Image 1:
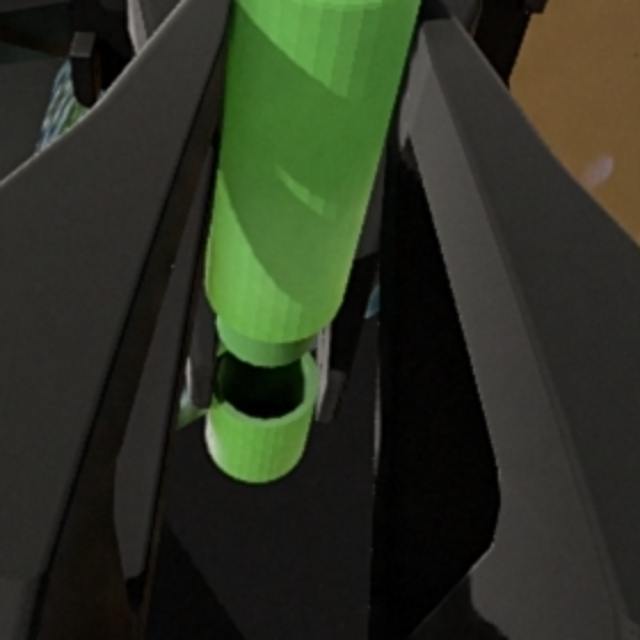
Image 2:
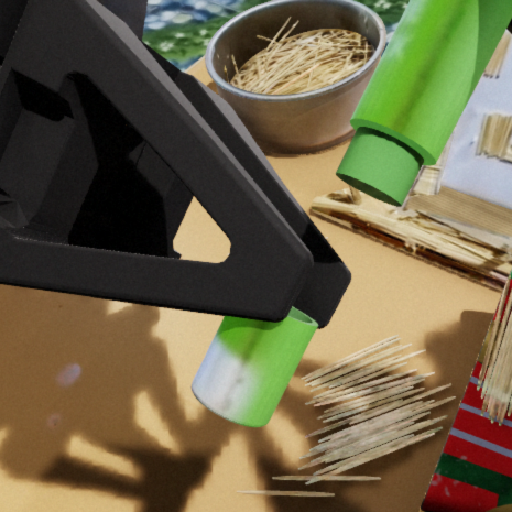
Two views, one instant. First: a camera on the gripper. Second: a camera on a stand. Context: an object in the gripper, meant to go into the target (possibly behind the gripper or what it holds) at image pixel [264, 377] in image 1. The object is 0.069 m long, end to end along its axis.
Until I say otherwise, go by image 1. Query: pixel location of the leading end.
(267, 322)

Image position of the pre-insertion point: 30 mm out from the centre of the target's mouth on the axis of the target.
(279, 280)

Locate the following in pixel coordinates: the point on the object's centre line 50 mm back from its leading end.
(308, 73)

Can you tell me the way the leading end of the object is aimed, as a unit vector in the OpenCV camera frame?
[-0.10, 0.56, 0.82]

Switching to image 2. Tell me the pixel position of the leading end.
(368, 190)

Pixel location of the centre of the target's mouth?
(278, 305)

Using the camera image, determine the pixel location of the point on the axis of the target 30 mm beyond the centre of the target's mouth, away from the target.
(342, 176)

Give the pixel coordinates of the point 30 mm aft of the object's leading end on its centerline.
(440, 48)

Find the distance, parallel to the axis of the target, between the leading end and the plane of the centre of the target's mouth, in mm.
29.3 mm

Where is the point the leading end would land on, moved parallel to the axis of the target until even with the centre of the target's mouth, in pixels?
(302, 320)

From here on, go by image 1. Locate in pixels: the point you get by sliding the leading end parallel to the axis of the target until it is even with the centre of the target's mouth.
(254, 413)

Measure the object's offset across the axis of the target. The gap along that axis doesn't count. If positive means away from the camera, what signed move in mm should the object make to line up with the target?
+7.1 mm

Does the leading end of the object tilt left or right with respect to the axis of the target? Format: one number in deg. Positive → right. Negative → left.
-0.6
